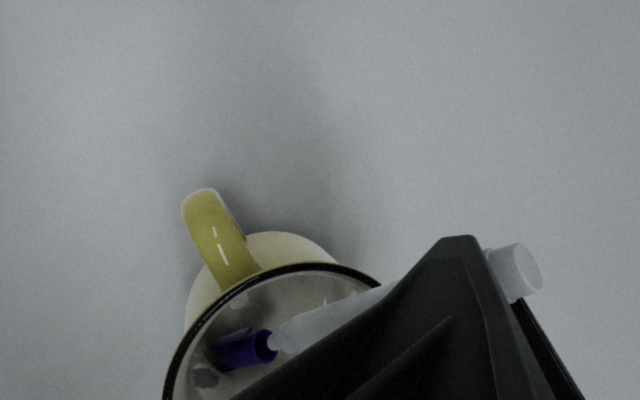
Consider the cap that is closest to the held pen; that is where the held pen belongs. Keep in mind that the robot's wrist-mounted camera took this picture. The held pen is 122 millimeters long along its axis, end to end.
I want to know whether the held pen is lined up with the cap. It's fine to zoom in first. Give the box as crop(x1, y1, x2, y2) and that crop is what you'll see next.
crop(220, 290, 320, 390)
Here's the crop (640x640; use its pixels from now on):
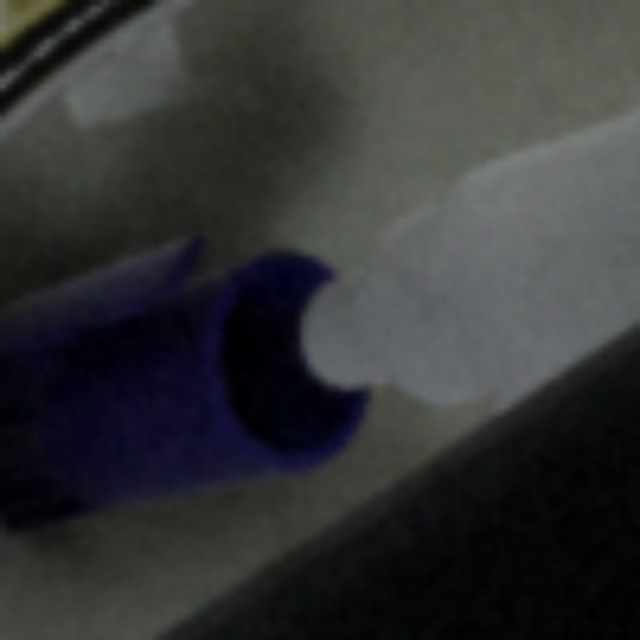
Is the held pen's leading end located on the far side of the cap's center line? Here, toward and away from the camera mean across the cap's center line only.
no
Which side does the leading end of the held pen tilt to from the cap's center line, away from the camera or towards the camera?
away
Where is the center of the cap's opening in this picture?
[292, 358]
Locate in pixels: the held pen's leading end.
[288, 350]
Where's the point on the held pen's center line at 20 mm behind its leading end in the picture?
[446, 303]
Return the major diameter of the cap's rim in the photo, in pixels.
187
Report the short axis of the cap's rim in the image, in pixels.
142
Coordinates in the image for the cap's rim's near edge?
[221, 378]
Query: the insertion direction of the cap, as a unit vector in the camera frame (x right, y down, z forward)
[-0.69, 0.41, 0.60]
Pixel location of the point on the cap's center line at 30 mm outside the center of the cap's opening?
[557, 286]
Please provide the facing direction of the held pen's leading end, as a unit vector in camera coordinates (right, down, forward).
[-0.63, 0.42, 0.66]
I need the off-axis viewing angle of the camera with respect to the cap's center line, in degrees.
36.9
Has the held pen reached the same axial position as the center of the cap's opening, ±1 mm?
no
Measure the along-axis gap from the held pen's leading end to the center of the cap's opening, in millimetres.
5.5
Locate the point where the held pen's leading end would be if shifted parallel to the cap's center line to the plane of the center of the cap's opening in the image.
[244, 362]
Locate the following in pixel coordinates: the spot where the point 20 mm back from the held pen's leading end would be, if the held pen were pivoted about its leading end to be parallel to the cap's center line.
[465, 301]
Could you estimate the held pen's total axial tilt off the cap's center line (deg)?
4.6
